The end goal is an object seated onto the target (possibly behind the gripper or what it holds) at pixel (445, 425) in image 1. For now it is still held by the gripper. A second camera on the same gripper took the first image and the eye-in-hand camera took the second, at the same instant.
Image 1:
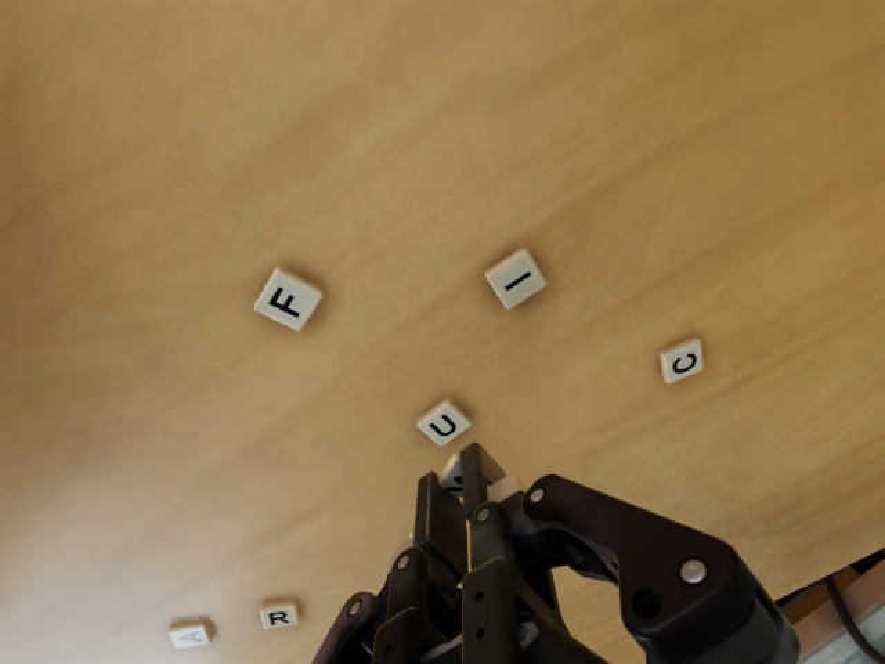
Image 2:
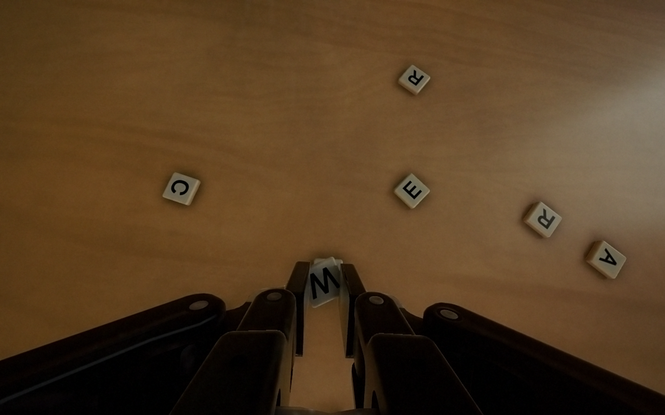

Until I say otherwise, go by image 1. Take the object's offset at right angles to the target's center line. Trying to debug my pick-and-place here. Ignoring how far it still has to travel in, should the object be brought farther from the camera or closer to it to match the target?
Farther
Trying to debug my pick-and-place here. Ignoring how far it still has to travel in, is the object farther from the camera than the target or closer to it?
Closer
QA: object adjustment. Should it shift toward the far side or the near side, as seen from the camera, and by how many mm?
Far side, 1.5 mm
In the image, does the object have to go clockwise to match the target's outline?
Yes.
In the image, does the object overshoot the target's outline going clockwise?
No.
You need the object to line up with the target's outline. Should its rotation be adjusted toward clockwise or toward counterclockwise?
It should be adjusted toward clockwise.
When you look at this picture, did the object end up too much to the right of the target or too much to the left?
right
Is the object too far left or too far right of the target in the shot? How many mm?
Right, 2.0 mm
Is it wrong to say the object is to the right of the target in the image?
No
